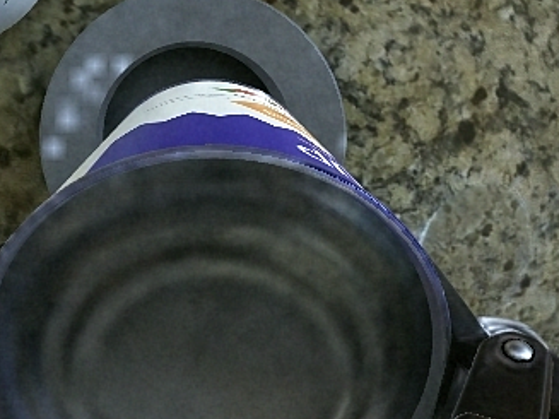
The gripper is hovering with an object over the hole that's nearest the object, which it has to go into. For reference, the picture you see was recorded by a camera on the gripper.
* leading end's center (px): (209, 190)
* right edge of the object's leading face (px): (319, 192)
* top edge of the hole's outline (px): (194, 41)
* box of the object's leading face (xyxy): [99, 78, 319, 290]
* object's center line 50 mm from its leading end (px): (210, 245)
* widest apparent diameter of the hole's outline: 198 px
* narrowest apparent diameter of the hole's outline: 195 px
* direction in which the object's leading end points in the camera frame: [0.04, -0.29, 0.96]
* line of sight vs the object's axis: 16 degrees
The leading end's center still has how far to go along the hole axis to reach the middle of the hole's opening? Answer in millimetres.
Can't tell exactly when looking along the axis: roughly 29 to 52 mm. A look from the side would help.
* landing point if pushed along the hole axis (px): (203, 174)
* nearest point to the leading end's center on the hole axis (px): (199, 150)
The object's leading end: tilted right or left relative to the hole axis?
right
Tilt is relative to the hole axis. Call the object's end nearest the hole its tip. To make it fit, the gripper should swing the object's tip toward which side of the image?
Left
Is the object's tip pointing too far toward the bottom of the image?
No
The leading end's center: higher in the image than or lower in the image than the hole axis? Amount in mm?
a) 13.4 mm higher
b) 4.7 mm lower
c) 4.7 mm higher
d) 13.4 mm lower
d
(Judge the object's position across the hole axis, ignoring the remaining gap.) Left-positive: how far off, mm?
-3.5 mm
